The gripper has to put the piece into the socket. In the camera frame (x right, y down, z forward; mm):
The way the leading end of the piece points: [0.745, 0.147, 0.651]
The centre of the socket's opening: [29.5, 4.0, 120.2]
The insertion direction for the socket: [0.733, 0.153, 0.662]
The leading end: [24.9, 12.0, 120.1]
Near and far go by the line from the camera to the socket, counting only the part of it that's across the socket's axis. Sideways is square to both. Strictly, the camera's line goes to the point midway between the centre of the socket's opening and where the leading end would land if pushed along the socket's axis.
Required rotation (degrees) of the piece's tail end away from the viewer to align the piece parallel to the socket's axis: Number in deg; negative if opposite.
-0.9

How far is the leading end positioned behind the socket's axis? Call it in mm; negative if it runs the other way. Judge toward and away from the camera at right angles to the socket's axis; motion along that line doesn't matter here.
2

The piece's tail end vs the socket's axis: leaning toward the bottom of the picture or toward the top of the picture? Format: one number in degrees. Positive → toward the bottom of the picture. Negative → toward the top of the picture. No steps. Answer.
0.5

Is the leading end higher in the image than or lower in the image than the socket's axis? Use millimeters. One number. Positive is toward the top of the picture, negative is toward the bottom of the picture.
-9
